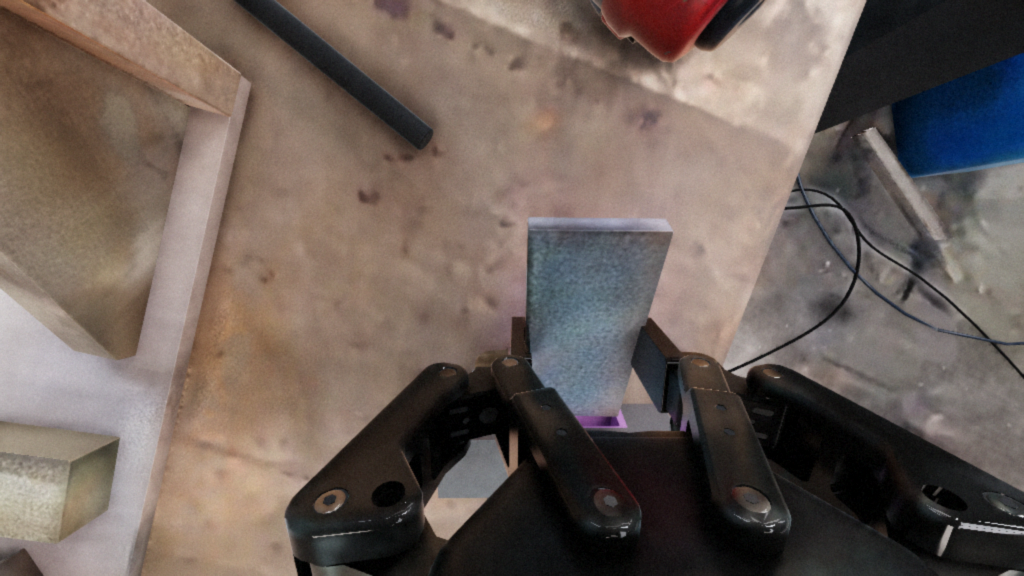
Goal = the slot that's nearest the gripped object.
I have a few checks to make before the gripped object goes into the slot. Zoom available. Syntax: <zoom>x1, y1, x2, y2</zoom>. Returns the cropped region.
<zoom>390, 80, 770, 460</zoom>
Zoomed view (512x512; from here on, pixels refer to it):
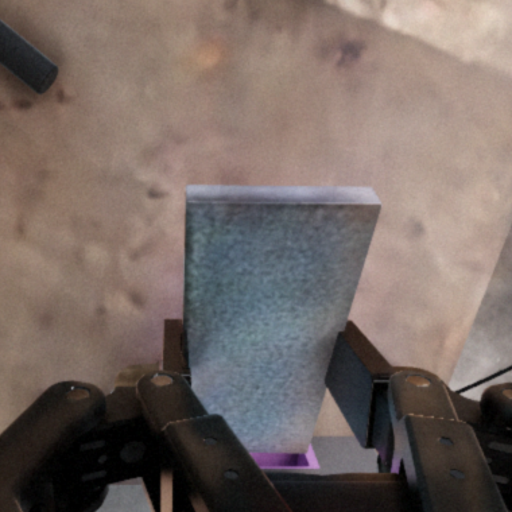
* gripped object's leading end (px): (242, 444)
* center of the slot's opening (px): (241, 455)
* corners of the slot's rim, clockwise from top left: (174, 444), (301, 444), (309, 466), (176, 466)
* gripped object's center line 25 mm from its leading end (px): (249, 403)
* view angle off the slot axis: 45°
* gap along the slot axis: 0.006 m
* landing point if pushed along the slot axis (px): (240, 455)
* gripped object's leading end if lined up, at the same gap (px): (242, 443)
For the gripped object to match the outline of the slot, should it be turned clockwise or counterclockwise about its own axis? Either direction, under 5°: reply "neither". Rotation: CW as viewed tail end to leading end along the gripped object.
neither
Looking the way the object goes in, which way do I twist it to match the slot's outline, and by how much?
Counterclockwise, 2°
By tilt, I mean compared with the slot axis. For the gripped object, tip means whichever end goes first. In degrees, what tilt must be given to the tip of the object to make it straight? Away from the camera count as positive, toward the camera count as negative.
-13°
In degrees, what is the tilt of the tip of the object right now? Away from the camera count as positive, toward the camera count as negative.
+13°
